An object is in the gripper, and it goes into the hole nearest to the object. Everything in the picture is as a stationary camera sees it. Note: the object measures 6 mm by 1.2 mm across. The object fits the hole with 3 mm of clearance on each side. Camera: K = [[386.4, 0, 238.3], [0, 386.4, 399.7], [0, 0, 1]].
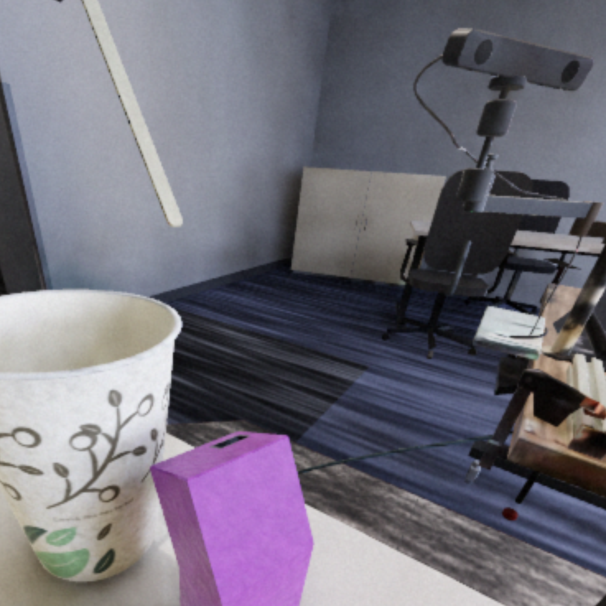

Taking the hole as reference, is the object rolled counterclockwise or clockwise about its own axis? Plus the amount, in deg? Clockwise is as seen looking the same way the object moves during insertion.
Hard to tell from this view: probably between 27 deg clockwise and 18 deg counterclockwise. I'd look again from closer, or from another side.
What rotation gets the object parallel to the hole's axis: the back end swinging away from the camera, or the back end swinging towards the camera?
Towards
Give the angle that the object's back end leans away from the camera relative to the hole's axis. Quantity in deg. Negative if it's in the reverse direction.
9
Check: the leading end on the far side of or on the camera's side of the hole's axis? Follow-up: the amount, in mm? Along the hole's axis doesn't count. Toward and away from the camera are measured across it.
Hard to tell from this view: somewhere between 2.0 mm to the camera's side and 10.0 mm to the far side. I'd look again from closer, or from another side.
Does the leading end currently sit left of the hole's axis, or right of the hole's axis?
Right
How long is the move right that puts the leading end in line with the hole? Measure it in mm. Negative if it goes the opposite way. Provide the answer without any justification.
-1.1
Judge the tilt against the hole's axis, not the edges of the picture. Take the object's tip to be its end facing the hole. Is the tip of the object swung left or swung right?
It's swung right.
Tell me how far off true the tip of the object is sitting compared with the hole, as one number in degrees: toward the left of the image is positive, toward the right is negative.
-6°
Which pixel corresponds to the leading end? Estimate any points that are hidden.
(176, 225)
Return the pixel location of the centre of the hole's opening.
(230, 441)
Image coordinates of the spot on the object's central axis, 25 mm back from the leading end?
(151, 160)
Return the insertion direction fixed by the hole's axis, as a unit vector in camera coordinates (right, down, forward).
[0.25, 0.96, 0.13]
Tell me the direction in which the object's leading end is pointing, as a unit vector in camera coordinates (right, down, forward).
[0.36, 0.93, -0.03]
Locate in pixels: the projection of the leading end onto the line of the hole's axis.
(173, 225)
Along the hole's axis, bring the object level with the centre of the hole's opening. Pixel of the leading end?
(232, 440)
